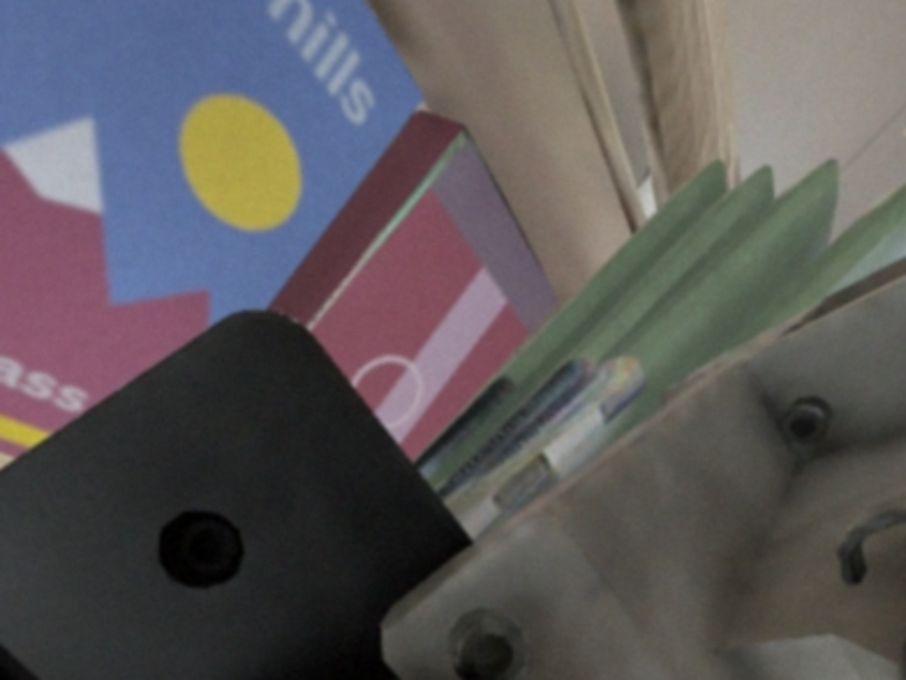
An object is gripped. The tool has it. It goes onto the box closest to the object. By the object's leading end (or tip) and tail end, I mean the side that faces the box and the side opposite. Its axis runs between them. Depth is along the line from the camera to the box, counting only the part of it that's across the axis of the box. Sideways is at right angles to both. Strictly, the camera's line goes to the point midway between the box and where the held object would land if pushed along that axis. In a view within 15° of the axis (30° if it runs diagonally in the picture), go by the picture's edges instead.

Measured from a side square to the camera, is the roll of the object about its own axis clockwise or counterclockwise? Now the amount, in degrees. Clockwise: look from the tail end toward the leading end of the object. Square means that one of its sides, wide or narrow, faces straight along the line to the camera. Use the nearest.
clockwise, 4°
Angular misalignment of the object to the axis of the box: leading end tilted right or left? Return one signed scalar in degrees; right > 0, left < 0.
-1
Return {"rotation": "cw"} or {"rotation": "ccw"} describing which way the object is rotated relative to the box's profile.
{"rotation": "cw"}
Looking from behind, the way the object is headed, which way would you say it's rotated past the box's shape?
Clockwise.
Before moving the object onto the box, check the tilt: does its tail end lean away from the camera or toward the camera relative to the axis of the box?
away
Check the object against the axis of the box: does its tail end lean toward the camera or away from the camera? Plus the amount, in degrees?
away, 4°
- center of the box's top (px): (384, 388)
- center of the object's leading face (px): (517, 468)
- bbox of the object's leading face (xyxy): [236, 157, 704, 657]
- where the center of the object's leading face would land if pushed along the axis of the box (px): (413, 367)
